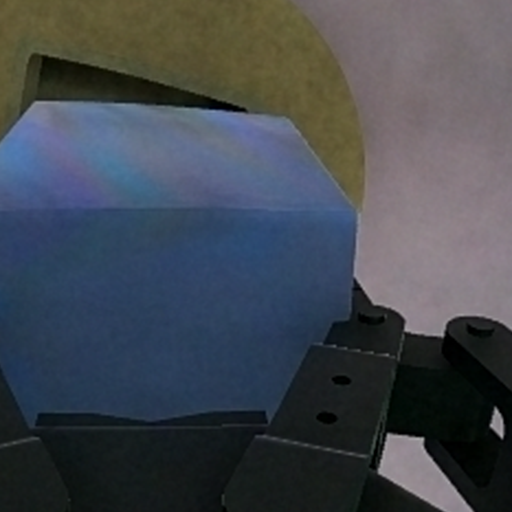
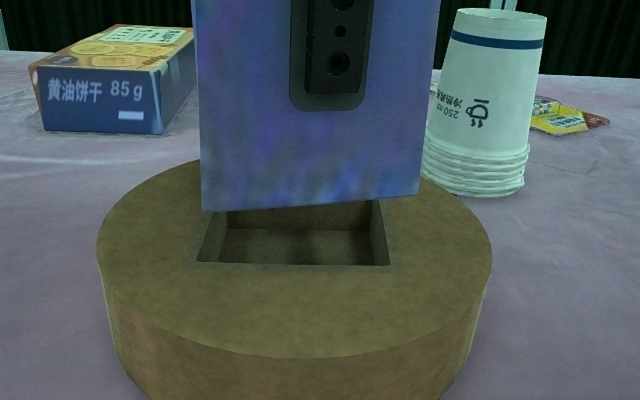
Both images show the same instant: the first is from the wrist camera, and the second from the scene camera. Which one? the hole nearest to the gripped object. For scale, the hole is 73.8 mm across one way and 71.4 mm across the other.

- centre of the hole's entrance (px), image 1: (116, 190)
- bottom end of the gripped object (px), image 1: (159, 233)
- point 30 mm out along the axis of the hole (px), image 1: (109, 219)
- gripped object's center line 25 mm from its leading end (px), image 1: (159, 269)
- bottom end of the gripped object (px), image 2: (300, 162)
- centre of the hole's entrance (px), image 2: (299, 217)
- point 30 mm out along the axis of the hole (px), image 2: (301, 152)
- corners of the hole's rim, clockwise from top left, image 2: (225, 178), (374, 184), (396, 269), (195, 261)
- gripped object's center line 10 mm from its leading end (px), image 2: (300, 137)
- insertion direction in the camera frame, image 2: [-0.06, 0.88, 0.46]
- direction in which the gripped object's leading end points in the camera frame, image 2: [-0.04, 0.88, 0.47]
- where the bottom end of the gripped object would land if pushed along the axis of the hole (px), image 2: (297, 234)
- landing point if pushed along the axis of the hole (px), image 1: (160, 201)
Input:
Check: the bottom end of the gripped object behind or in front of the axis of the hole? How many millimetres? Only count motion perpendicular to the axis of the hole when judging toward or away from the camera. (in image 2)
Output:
14 mm in front
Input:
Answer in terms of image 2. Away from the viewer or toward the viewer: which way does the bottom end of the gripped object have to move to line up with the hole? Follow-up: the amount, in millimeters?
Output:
14 mm away
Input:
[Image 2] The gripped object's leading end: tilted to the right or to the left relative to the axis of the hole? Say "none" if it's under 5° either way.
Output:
none
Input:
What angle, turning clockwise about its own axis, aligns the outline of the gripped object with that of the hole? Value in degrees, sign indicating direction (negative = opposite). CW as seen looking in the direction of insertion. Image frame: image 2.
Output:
+11
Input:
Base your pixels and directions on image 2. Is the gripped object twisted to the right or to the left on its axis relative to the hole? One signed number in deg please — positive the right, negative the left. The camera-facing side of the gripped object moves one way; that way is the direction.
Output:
+11
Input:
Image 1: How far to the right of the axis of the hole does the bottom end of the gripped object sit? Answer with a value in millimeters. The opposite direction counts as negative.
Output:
+14
